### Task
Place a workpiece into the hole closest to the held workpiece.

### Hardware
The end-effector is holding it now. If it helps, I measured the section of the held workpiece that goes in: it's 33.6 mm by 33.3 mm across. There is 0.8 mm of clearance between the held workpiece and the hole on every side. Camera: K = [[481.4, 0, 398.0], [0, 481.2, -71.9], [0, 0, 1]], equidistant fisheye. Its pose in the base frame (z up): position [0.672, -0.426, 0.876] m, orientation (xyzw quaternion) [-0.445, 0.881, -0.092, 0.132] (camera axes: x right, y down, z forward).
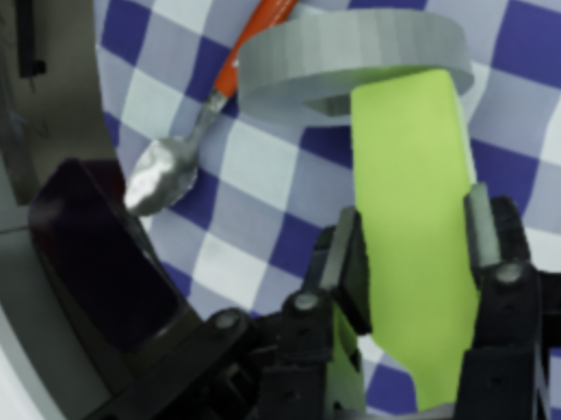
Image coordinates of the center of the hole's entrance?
(357, 103)
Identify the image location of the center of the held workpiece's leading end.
(408, 96)
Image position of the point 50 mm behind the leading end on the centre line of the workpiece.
(426, 236)
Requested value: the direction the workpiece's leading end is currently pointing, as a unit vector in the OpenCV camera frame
[-0.09, -0.66, 0.75]
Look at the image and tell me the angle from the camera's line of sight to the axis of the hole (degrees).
77°
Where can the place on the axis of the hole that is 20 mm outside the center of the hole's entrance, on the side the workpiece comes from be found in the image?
(364, 154)
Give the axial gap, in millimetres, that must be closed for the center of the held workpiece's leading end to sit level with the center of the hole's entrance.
4 mm
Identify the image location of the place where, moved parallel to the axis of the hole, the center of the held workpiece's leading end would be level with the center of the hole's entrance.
(407, 85)
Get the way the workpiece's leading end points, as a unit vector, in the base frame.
[0.79, -0.35, -0.51]
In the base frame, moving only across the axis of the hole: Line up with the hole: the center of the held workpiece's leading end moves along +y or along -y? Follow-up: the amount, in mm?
+y, 22 mm
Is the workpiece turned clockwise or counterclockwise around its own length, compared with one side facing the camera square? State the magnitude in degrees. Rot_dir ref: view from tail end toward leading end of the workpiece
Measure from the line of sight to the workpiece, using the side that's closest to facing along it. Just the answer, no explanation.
counterclockwise, 11°
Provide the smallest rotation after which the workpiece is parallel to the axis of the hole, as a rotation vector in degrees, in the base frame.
[-6, -14, 0]
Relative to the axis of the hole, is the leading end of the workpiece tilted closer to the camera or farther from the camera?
farther
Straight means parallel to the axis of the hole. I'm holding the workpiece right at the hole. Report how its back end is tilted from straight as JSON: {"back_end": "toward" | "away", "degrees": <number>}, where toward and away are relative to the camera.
{"back_end": "toward", "degrees": 15}
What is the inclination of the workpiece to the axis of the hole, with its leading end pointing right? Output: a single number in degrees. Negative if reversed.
3
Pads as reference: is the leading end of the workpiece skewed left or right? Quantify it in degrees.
right, 1°
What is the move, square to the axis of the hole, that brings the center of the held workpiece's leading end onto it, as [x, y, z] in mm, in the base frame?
[5.6, 21.5, -13.3]
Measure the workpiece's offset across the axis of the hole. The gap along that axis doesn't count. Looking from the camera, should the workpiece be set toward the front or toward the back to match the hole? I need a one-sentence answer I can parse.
It should be set toward the back.
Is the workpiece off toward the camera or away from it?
toward
